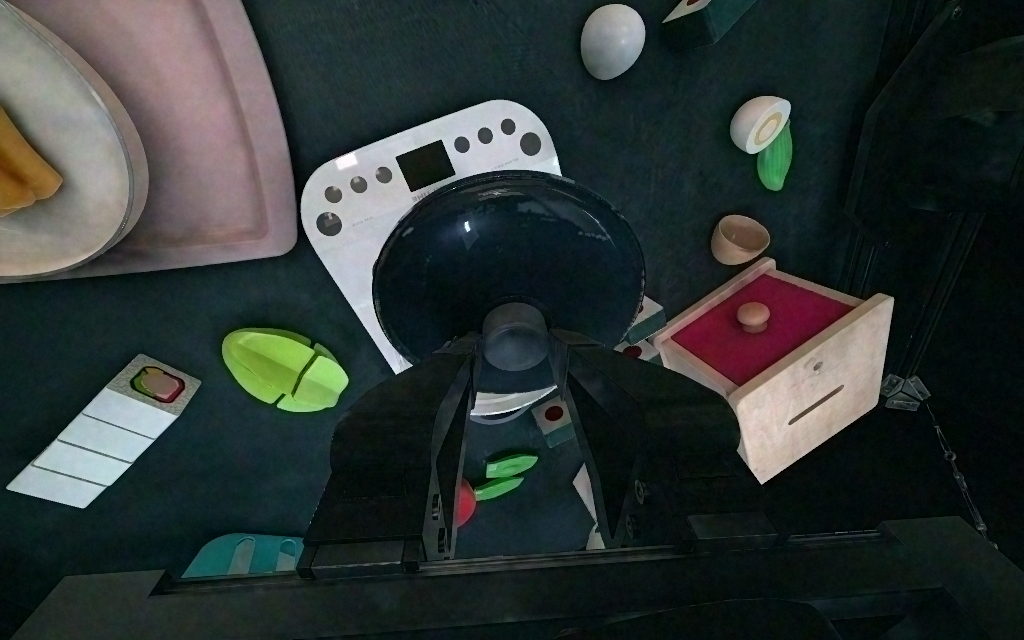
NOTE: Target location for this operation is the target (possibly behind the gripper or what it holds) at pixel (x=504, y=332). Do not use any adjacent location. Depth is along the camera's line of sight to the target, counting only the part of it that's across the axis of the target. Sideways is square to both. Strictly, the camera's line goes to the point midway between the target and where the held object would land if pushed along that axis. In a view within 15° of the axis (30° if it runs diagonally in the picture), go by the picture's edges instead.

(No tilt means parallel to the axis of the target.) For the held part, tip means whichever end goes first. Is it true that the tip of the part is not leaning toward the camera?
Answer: No

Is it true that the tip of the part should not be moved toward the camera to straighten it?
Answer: Yes

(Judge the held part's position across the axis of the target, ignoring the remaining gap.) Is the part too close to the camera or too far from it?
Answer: Too close

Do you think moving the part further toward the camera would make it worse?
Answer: Yes

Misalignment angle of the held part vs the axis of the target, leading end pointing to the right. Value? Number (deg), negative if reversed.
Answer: 18

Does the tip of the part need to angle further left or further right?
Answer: Further left

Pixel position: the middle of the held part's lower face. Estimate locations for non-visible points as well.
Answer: [511, 301]

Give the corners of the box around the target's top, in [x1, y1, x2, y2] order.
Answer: [393, 225, 598, 415]

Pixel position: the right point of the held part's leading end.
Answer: [638, 246]

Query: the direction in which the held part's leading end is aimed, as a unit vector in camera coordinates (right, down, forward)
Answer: [-0.08, -0.66, 0.75]

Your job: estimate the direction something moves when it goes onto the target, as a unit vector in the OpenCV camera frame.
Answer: [-0.31, -0.45, 0.84]

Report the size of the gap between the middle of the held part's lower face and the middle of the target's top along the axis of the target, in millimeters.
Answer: 26.3 mm

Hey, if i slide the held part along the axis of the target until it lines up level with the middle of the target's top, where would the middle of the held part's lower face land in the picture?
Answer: [494, 280]
